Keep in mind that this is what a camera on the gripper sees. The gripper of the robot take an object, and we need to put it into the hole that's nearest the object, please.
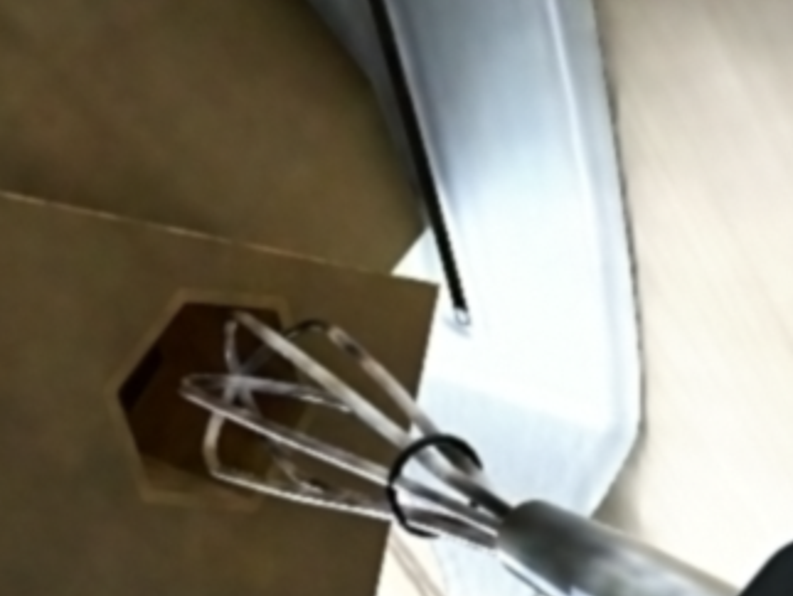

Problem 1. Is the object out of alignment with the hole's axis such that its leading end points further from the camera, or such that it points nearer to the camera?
further
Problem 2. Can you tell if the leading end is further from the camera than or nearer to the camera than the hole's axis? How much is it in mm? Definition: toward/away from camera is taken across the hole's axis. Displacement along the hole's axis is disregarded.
further, 0.8 mm
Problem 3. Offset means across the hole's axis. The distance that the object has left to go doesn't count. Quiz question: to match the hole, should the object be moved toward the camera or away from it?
Toward it
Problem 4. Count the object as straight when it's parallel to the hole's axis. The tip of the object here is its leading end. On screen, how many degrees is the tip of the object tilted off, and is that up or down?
4°, up
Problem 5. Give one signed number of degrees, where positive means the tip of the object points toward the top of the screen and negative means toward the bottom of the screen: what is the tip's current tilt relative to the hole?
4
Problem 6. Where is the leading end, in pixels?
[234, 380]
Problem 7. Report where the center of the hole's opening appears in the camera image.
[216, 402]
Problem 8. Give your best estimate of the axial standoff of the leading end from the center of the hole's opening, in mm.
0.6 mm
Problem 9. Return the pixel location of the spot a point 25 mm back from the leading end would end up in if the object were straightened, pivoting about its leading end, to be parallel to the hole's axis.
[370, 425]
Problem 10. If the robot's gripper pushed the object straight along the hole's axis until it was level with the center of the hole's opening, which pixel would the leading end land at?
[231, 379]
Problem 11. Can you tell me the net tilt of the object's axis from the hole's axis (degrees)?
11°
